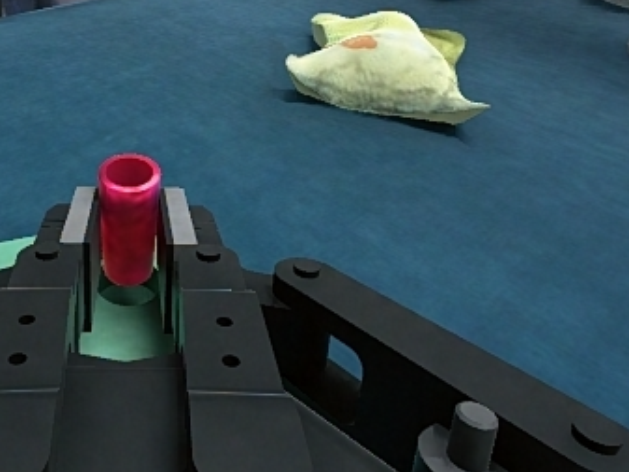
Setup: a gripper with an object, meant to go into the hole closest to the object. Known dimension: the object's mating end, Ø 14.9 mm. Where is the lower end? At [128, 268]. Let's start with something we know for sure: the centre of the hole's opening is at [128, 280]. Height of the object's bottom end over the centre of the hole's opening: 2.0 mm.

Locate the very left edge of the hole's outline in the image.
[94, 279]
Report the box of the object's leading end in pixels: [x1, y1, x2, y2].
[103, 250, 153, 288]
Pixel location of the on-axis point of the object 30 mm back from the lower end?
[129, 188]
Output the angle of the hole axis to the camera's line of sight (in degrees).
45°
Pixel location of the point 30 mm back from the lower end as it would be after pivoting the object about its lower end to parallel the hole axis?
[131, 184]
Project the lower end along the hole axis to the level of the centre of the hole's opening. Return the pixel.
[128, 273]
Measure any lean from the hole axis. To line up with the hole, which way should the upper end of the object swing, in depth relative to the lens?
Away from the lens
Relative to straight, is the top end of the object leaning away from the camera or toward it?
It leans 4 degrees toward the camera.
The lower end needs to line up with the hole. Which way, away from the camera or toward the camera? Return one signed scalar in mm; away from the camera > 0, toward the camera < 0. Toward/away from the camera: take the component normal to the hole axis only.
-3
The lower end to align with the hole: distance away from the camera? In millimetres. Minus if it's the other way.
-3
